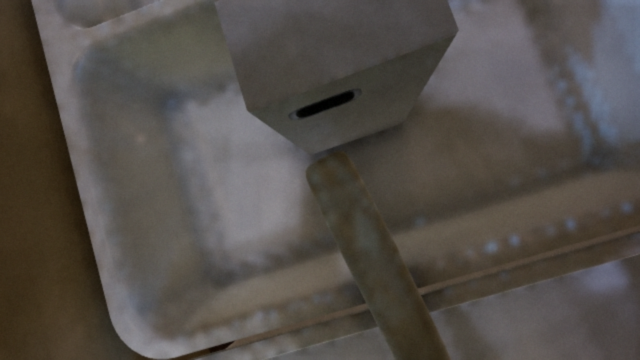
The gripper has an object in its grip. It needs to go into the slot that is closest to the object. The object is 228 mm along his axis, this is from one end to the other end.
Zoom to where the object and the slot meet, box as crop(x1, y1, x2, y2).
crop(180, 50, 490, 360)
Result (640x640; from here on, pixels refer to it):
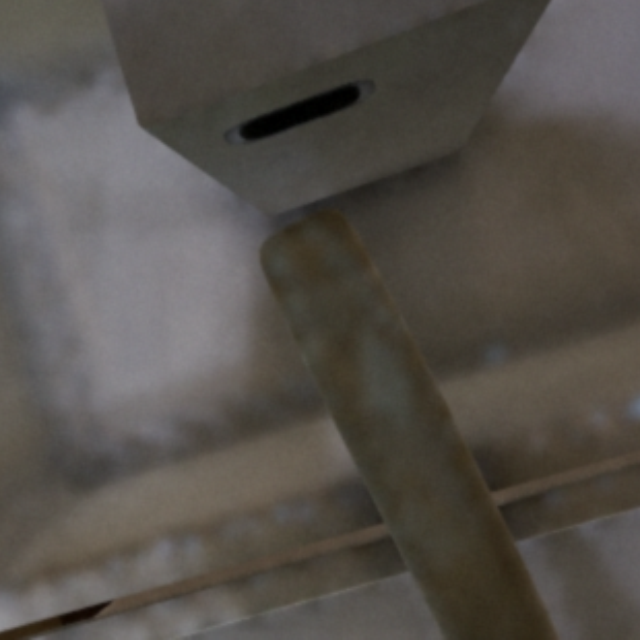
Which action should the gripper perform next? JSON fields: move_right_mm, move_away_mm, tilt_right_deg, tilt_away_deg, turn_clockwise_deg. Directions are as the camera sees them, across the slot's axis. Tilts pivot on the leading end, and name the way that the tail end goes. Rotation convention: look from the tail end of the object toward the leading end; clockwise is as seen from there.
{"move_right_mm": 5.3, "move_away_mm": -7.2, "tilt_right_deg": -8, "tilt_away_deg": 8, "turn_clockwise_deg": 0}
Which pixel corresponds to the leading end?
(295, 223)
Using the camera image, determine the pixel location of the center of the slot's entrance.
(299, 114)
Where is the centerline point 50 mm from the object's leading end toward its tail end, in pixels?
(464, 565)
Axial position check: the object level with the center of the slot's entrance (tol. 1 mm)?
No
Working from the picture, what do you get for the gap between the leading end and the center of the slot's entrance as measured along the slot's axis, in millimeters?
12.8 mm
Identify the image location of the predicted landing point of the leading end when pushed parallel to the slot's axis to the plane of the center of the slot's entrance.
(269, 142)
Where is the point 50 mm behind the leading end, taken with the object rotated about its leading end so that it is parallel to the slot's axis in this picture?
(404, 563)
